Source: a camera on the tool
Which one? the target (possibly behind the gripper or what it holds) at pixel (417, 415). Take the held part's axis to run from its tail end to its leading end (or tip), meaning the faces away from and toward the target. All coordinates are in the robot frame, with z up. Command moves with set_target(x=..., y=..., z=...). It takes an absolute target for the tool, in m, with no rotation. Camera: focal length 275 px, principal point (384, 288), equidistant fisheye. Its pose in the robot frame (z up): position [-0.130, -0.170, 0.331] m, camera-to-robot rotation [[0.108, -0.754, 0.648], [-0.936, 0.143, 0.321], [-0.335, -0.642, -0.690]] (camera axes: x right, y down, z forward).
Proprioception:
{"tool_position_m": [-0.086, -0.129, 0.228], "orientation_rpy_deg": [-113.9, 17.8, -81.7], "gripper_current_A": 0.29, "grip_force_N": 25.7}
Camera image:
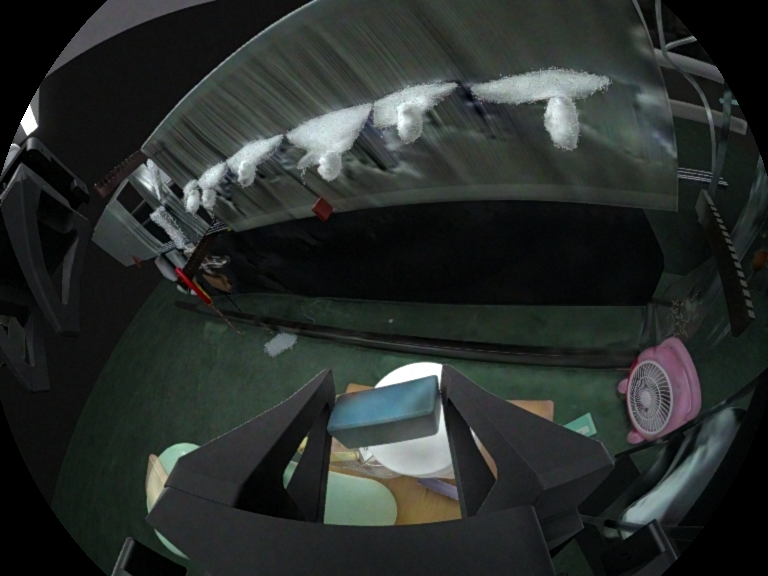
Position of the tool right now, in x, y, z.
[-0.086, -0.129, 0.228]

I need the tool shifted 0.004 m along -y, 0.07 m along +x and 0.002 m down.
set_target(x=-0.016, y=-0.133, z=0.226)

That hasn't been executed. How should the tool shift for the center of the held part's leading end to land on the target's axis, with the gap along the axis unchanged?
set_target(x=-0.072, y=-0.131, z=0.228)

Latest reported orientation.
[-113.9, 17.8, -81.7]
